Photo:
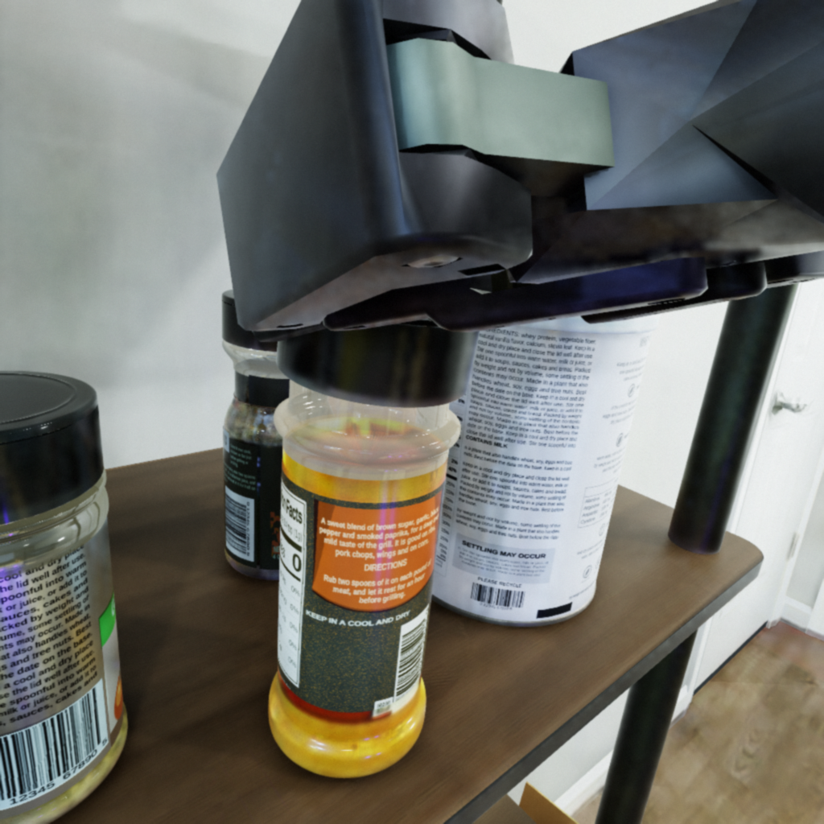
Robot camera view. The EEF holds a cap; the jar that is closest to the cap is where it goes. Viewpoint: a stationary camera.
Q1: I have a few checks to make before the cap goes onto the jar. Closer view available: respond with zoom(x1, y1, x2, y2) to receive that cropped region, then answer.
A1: zoom(220, 260, 520, 560)
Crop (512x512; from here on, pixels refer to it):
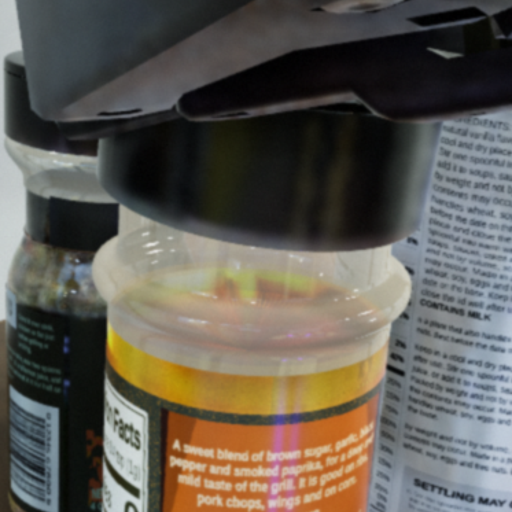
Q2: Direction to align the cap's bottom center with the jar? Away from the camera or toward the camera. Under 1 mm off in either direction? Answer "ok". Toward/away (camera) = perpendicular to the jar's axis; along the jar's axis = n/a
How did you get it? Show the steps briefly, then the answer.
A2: Bottom at (262, 189), jar at (255, 252)
Gap along the axis ≈ 11.4 mm
Pushed straight on, it lands at (257, 253)
Its miss has a component of 0.1 px away from the camera
Scale that way ≈ 1.84 px/mm
Offset = 0.1 / 1.84 = 0.1 mm
Answer: ok
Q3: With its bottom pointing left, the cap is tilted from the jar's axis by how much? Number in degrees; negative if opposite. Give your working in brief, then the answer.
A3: Bottom at (262, 189)
10 mm back along its center line: (271, 132)
If it were straight, that would be at (266, 131)
The difference has a component of 4.2 px right
At about 6.06 px/mm, that's 4.2 / 6.06 = 0.7 mm
Its top leans asin(0.7 / 10) = 4° that way, so its bottom points left
Answer: 4
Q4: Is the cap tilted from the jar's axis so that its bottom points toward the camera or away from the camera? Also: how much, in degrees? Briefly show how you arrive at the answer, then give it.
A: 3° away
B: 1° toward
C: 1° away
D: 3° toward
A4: If it were straight, the cap would be seen about 75° from end-on
It's seen about 72° from end-on
Its top leans 75 - 72 = 3° toward the camera, so its bottom points away from the camera
Answer: A
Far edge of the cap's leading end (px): (266, 146)
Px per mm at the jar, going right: 5.8
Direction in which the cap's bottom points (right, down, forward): [-0.16, 0.92, 0.36]
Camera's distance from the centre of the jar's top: 17.1 cm
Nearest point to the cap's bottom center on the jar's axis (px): (259, 189)
